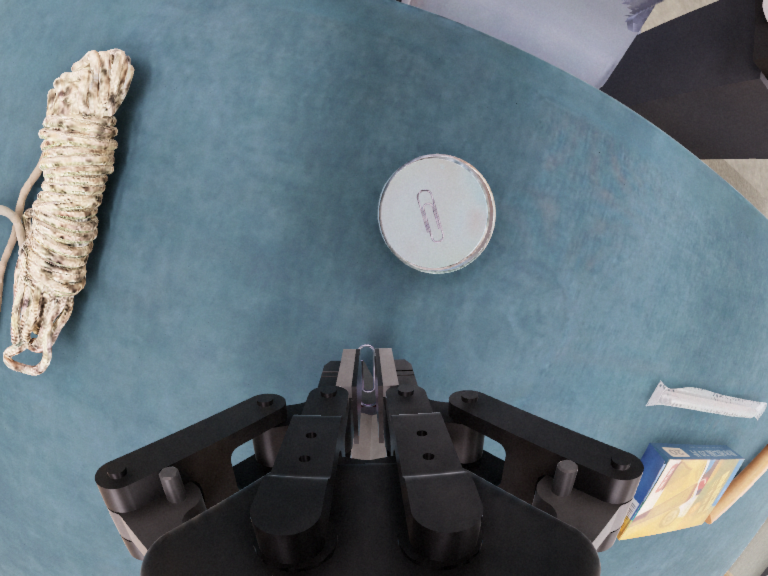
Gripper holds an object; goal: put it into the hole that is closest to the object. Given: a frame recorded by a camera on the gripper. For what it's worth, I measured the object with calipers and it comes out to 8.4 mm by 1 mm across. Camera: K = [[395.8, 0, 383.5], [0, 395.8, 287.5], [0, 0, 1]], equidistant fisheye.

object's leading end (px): (369, 407)
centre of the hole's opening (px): (370, 405)
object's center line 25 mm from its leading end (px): (367, 352)
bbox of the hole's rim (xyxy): [358, 404, 382, 406]
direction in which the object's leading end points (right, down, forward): [0.02, 0.98, 0.20]
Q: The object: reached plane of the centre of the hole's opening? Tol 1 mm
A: yes
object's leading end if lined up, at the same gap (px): (370, 405)
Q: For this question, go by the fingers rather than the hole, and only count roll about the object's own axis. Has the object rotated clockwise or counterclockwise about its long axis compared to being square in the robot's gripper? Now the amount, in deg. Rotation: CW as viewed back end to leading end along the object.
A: counterclockwise, 3 degrees
